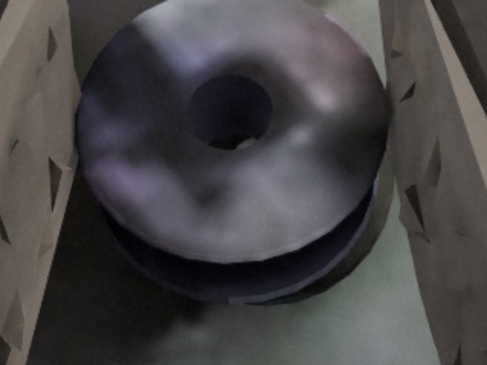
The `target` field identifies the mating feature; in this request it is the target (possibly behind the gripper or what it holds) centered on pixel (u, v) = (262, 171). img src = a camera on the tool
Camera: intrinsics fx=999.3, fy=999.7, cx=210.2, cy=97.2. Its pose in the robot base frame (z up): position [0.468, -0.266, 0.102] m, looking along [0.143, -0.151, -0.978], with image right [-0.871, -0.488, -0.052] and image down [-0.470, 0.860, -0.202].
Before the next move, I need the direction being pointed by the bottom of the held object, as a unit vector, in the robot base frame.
[-0.16, 0.27, -0.95]

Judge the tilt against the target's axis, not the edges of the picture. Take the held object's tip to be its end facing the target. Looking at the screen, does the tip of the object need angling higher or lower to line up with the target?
Higher

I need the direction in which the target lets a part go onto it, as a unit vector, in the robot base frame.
[0.00, 0.00, -1.00]

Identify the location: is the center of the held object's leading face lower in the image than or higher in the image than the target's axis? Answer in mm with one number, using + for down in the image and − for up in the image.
0.5

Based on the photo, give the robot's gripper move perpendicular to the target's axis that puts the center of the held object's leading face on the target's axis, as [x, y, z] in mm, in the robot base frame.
[-1.6, -1.5, 0.0]

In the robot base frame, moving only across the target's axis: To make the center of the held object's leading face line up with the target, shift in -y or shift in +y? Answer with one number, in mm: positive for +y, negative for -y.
-1.5

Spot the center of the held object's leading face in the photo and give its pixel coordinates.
(234, 168)

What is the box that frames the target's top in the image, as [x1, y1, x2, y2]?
[132, 43, 394, 306]

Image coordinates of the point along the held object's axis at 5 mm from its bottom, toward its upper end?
(232, 138)

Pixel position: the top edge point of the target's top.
(261, 43)

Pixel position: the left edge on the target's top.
(130, 172)

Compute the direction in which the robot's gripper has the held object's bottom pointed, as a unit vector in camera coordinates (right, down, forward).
[0.06, 0.50, 0.86]

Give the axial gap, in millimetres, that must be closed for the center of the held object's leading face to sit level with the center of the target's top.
Can't tell exactly when looking along the axis: about 0 to 8 mm. A look from the side would settle it.

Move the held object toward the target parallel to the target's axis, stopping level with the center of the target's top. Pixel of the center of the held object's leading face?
(236, 177)
